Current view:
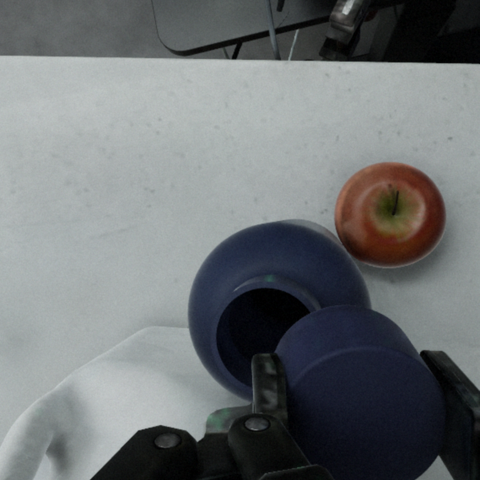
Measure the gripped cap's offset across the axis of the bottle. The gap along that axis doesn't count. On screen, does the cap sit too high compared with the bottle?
No
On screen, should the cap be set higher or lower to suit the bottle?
higher
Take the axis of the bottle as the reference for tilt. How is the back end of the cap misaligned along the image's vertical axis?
Tilted down
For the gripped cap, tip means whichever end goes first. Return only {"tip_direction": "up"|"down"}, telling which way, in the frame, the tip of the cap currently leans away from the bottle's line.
{"tip_direction": "up"}
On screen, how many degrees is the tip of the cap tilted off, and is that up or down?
13°, up
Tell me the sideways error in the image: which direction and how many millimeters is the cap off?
Right, 23.0 mm
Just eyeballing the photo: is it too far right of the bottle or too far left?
It's too far right.
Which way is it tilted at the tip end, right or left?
left
